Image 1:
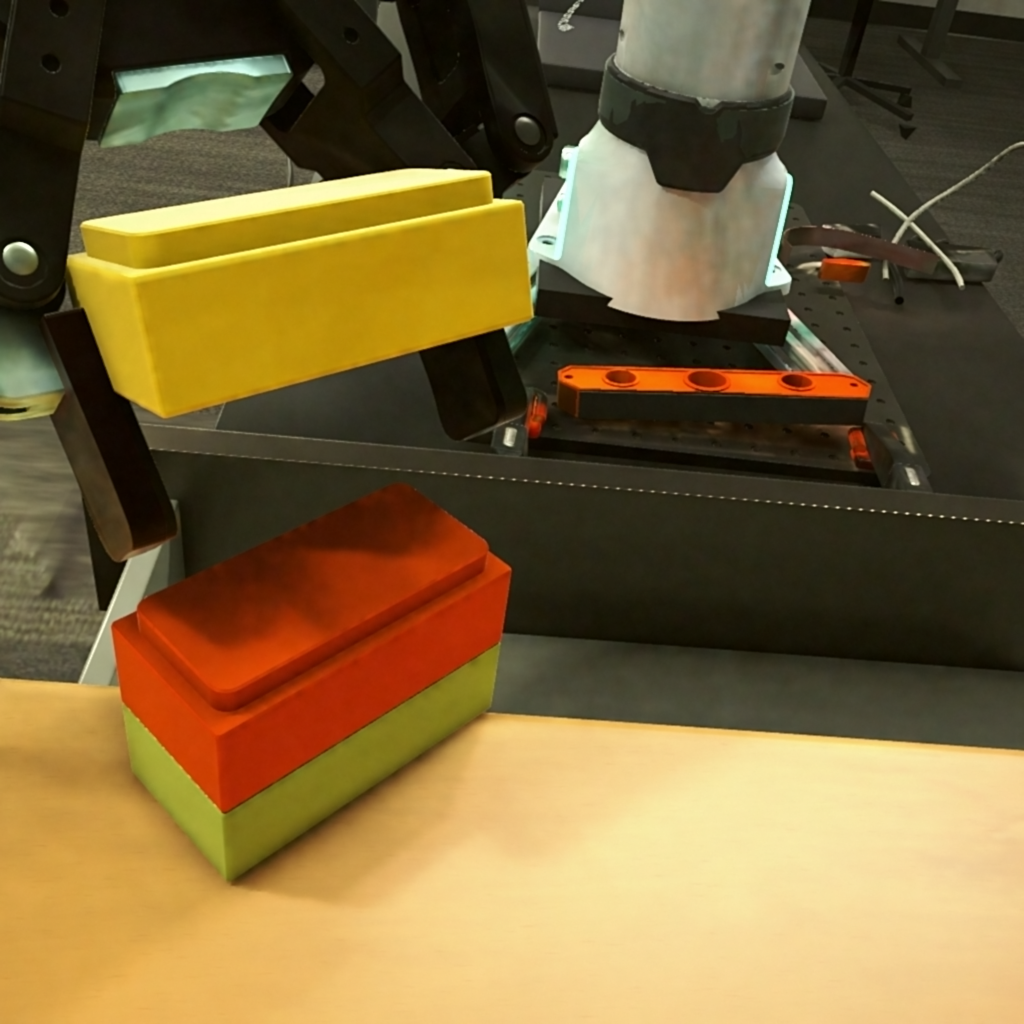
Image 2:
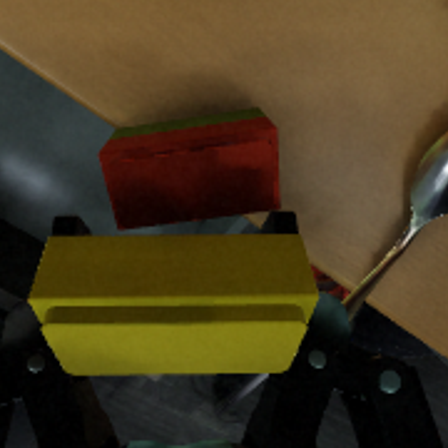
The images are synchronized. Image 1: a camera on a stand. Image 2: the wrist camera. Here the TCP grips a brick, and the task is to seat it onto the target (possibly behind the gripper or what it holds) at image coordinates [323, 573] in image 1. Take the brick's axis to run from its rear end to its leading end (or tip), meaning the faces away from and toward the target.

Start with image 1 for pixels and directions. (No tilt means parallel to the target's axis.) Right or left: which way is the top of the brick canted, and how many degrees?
Left, 10 degrees

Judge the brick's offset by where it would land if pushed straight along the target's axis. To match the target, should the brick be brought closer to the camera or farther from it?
Closer

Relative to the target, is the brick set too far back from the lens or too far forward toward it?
Too far back from the lens, 11.6 mm.

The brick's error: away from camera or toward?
Away from the camera.

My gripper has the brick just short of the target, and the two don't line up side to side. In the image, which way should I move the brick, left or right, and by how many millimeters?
Right, 1.2 mm

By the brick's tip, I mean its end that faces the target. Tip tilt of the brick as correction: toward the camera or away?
As correction, the tip should be tilted 17° away from the camera.

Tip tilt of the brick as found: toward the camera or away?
As found, the tip is tilted 17° toward the camera.

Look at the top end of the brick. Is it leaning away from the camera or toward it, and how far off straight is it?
Away from the camera, 17 degrees
